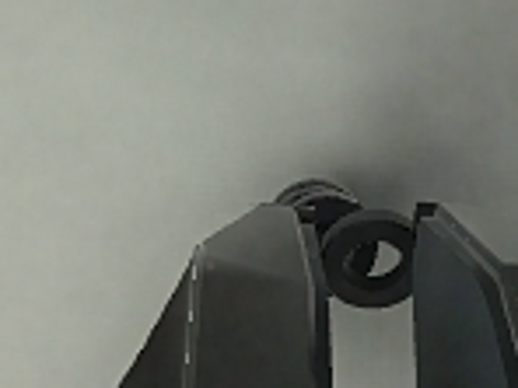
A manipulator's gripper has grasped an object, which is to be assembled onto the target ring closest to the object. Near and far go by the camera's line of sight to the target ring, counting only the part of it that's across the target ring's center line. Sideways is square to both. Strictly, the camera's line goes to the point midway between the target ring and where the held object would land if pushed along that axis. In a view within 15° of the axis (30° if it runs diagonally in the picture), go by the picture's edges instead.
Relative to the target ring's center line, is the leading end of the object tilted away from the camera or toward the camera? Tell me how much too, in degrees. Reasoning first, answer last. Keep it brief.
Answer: Leading end at (372, 252)
10 mm back along its center line: (378, 322)
If it were straight, that would be at (390, 289)
The difference has a component of 27.5 px away from the camera
At about 11.49 px/mm, that's 27.5 / 11.49 = 2.4 mm
Its rear end leans asin(2.4 / 10) = 14° that way, so its leading end points toward the camera
So: 14° toward

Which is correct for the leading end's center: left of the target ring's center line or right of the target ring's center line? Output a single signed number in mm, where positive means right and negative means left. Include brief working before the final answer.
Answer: Leading end at (372, 252), target ring at (326, 248)
Gap along the axis ≈ 3.0 mm
Pushed straight on, it lands at (368, 242)
Its miss has a component of 40.8 px right
Scale that way ≈ 11.22 px/mm
Offset = 40.8 / 11.22 = 3.6 mm
So: 3.6

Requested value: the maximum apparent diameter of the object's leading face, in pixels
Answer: 109

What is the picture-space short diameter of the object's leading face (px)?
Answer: 89

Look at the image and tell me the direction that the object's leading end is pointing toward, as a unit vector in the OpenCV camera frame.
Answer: [0.03, -0.65, 0.76]
